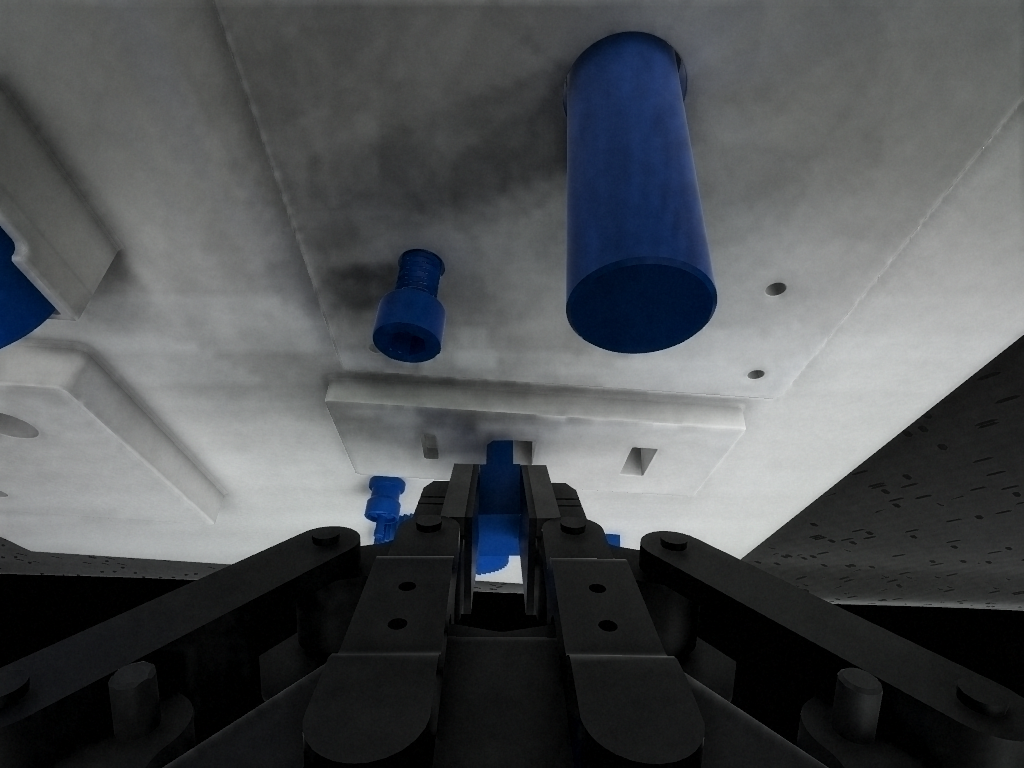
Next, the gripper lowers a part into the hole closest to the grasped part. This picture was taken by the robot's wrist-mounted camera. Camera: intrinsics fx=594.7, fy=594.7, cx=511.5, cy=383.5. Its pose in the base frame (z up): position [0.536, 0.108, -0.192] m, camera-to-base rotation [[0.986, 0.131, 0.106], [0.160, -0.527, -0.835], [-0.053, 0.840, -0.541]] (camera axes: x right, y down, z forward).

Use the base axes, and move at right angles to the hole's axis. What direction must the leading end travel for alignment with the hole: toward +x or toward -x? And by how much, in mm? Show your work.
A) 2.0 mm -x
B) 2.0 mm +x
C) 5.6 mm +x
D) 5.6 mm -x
Move to the right ≈ 5.3 mm, along [0.99, 0.13, 0.00]
Move further from the camera ≈ 3.1 mm, along [0.13, -0.99, 0.00]
x: 5.3 × 0.99 + 3.1 × 0.13 = 5.6 mm
Final answer: C
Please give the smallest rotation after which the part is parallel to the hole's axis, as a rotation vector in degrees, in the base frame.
[13, -1, 0]
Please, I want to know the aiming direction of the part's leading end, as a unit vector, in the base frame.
[-0.03, -0.23, -0.97]
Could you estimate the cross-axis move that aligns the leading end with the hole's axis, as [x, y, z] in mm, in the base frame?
[5.7, -2.4, 0.0]
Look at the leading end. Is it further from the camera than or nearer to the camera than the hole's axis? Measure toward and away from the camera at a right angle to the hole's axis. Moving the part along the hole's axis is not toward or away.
Nearer
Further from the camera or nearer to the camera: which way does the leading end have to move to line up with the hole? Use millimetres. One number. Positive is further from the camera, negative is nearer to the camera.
3.1
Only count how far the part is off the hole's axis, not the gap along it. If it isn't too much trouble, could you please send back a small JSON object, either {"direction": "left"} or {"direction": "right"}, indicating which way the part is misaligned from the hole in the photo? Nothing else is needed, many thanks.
{"direction": "left"}
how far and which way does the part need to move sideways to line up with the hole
5.3 mm right
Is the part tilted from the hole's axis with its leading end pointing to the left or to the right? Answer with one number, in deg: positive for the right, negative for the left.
-3
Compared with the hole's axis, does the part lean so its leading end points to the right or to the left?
Left
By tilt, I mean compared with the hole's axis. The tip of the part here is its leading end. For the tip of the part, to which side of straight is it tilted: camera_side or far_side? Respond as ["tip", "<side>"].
["tip", "far_side"]
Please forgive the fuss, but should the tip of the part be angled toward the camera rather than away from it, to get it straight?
Yes
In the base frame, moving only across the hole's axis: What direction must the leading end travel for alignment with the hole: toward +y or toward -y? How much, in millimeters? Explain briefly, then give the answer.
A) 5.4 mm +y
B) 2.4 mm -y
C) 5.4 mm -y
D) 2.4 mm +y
Move to the right ≈ 5.3 mm, along [0.99, 0.13, 0.00]
Move further from the camera ≈ 3.1 mm, along [0.13, -0.99, 0.00]
y: 5.3 × 0.13 + 3.1 × -0.99 = -2.4 mm
Final answer: B
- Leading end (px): [500, 458]
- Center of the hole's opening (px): [517, 454]
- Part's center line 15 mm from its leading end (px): [499, 499]
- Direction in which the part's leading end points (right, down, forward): [-0.01, -0.70, 0.71]
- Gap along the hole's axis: 3.0 mm
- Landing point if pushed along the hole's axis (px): [500, 449]
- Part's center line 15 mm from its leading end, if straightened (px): [496, 505]
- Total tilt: 13 degrees
